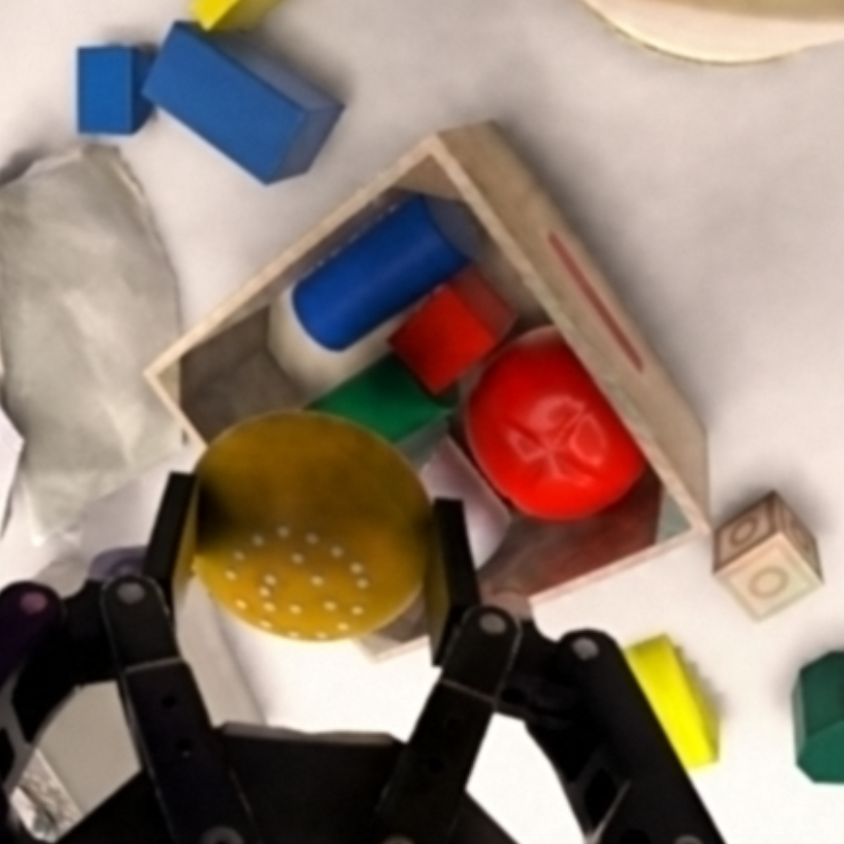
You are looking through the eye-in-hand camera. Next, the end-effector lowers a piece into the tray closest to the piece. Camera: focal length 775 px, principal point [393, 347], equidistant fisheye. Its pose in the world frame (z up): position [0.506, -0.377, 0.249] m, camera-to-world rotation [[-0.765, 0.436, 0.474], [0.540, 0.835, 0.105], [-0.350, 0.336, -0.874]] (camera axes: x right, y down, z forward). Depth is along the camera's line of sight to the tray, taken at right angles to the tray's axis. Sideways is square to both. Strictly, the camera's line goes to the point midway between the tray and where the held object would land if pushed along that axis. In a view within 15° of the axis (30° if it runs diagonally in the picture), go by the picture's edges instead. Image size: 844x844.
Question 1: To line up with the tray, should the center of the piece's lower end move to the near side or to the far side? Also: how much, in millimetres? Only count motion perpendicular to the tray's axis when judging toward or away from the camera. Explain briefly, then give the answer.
Leading end at [309, 520], tray at [399, 449]
Gap along the axis ≈ 35.7 mm
Pushed straight in, it lands at [362, 458]
Its miss has a component of 30.9 px to the far side
Scale that way ≈ 2.77 px/mm
Offset = 30.9 / 2.77 = 11.2 mm
Answer: Near side, 11.2 mm
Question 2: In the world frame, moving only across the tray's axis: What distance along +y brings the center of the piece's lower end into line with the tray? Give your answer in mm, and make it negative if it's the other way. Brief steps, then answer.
Move right ≈ 6.7 mm, along [-0.36, 0.93, 0.00]
Move to the far side ≈ -11.1 mm, along [0.93, 0.36, 0.00]
y: 6.7 × 0.93 + -11.1 × 0.36 = 2.2 mm
Answer: 2.2
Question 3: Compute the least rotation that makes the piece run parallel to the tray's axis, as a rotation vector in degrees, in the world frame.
[8, 13, 0]
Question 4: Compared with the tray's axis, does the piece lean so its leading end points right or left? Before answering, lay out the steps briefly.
Leading end at [309, 520]
20 mm back along its center line: [293, 565]
If it were straight, that would be at [273, 563]
The difference has a component of 17.0 px right
At about 4.18 px/mm, that's 17.0 / 4.18 = 4.1 mm
Its rear end leans asin(4.1 / 20) = 12° that way, so its leading end points left
Answer: Left
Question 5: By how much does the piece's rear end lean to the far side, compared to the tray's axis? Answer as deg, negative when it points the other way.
-9
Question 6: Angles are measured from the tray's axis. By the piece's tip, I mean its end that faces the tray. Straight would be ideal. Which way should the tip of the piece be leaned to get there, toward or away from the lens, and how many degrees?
Toward the lens, 9°
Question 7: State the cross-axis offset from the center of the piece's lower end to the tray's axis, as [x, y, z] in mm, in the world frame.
[-12.8, 2.3, 0.0]
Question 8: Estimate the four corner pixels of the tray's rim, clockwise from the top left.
[155, 375], [434, 149], [691, 527], [374, 656]
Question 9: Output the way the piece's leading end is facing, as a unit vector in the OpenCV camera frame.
[0.10, -0.34, 0.94]
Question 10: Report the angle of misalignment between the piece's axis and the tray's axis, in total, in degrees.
15 degrees
